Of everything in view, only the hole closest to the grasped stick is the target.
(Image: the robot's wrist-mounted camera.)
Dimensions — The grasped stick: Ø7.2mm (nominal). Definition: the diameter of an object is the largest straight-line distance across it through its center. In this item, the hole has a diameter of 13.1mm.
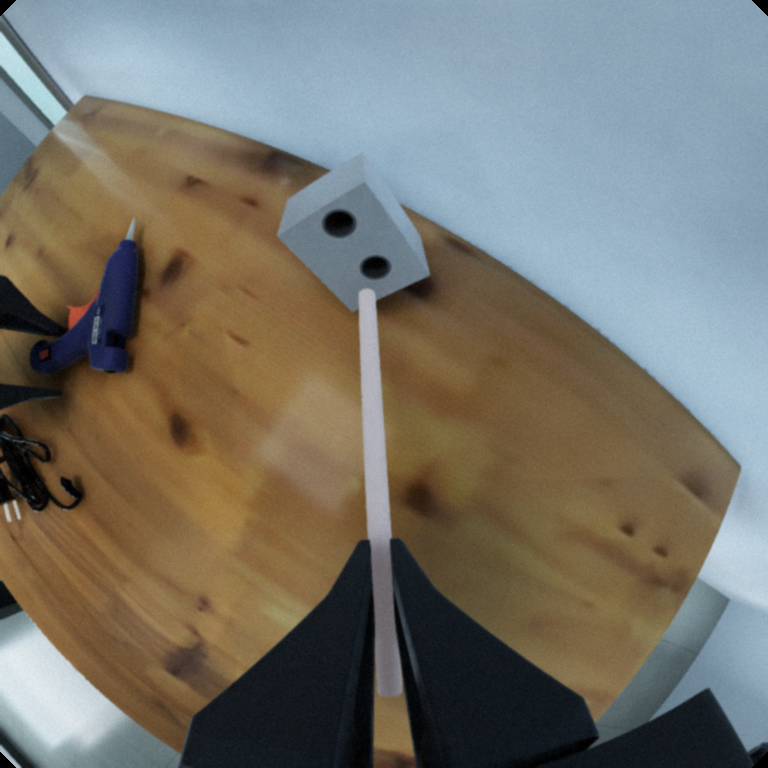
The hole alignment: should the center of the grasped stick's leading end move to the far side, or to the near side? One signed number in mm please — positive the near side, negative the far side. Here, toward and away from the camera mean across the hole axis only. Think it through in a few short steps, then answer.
Leading end at [366, 293], hole at [375, 267]
Gap along the axis ≈ 27.6 mm
Pushed straight in, it lands at [365, 256]
Its miss has a component of 11.8 px to the near side
Scale that way ≈ 1.59 px/mm
Offset = 11.8 / 1.59 = 7.4 mm
Answer: -7.4
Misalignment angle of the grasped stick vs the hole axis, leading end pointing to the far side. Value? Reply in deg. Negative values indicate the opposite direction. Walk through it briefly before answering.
If it were straight, the grasped stick would be seen about 42° from end-on
It's seen about 45° from end-on
Its tail end leans 45 - 42 = 3° to the far side, so its leading end points to the near side
Answer: -3
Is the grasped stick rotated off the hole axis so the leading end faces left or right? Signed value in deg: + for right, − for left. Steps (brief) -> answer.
Leading end at [366, 293]
50 mm back along its center line: [371, 394]
If it were straight, that would be at [372, 390]
The difference has a component of 0.8 px left
At about 2.84 px/mm, that's 0.8 / 2.84 = 0.3 mm
Its tail end leans asin(0.3 / 50) = 0° that way
Answer: 0
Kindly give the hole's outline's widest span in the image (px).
26 px
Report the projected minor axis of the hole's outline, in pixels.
20 px
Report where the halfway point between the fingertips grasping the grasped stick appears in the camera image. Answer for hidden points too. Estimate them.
[380, 553]
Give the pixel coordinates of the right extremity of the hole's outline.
[388, 266]
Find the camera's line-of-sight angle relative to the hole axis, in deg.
38°
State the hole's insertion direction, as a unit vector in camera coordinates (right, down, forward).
[-0.07, -0.83, 0.56]
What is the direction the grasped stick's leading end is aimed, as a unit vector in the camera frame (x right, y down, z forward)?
[-0.06, -0.86, 0.51]
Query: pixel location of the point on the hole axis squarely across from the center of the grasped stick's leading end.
[378, 305]
